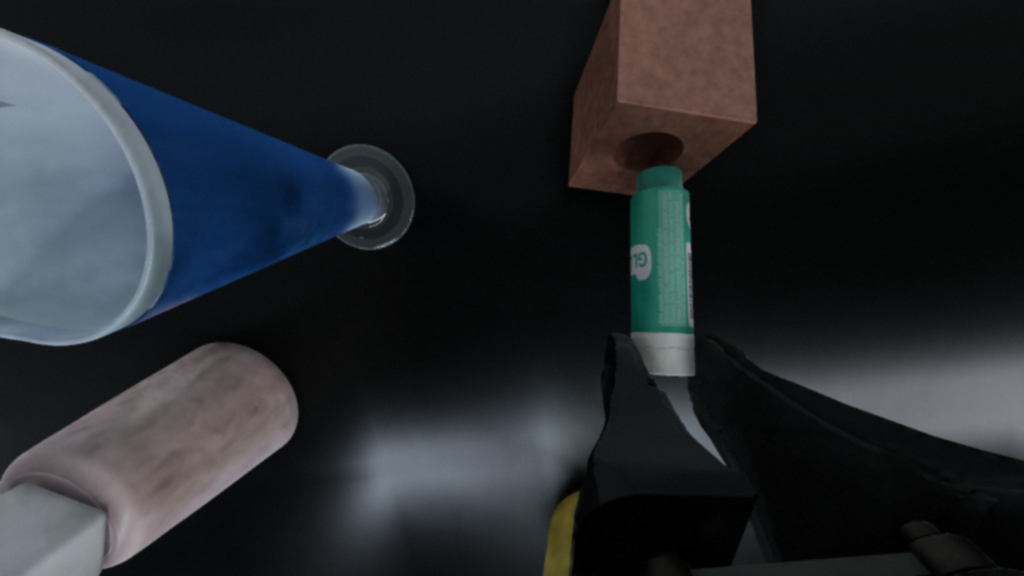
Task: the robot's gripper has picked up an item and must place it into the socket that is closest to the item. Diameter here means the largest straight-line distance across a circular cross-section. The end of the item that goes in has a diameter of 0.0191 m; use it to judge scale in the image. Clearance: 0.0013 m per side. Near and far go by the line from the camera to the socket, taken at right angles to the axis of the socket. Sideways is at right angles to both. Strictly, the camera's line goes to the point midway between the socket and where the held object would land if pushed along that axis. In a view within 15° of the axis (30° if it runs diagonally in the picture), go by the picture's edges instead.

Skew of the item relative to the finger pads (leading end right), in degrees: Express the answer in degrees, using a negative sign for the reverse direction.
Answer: 2
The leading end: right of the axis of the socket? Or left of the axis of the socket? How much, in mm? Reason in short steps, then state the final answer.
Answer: Leading end at [658, 175], socket at [646, 153]
Gap along the axis ≈ 1.1 mm
Pushed straight in, it lands at [658, 172]
Its miss has a component of 11.8 px right
Scale that way ≈ 3.19 px/mm
Offset = 11.8 / 3.19 = 3.7 mm
=> right, 3.7 mm
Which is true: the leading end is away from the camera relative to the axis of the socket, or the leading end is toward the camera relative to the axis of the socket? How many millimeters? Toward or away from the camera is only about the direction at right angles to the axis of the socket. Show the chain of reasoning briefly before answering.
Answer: Leading end at [658, 175], socket at [646, 153]
Gap along the axis ≈ 1.1 mm
Pushed straight in, it lands at [658, 172]
Its miss has a component of 21.0 px away from the camera
Scale that way ≈ 1.58 px/mm
Offset = 21.0 / 1.58 = 13.3 mm
=> away, 13.3 mm
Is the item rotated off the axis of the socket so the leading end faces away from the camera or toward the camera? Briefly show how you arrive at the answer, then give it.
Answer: If it were straight, the item would be seen about 61° from end-on
It's seen about 65° from end-on
Its back end leans 65 - 61 = 4° away from the camera, so its leading end points toward the camera
=> toward
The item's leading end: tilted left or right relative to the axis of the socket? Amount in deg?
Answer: left, 1 degree
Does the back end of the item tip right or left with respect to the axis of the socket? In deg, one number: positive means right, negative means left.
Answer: 1
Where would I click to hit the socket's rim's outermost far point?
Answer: [647, 170]
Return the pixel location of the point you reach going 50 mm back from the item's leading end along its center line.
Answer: [661, 317]
